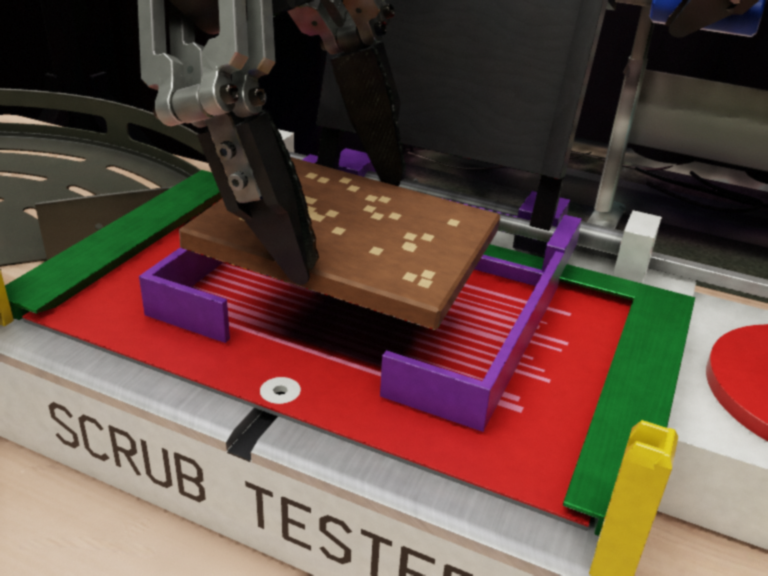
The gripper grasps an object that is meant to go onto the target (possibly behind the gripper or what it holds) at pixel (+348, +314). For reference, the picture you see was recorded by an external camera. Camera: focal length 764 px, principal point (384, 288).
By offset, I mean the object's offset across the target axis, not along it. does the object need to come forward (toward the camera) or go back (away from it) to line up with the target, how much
back, 6 mm
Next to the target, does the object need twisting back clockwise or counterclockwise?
clockwise
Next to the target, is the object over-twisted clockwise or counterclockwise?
counterclockwise
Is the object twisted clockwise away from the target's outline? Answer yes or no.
No
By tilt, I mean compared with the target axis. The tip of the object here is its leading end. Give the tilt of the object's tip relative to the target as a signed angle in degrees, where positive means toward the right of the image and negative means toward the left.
-3°
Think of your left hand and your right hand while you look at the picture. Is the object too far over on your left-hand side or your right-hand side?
It's too far over on the left-hand side.
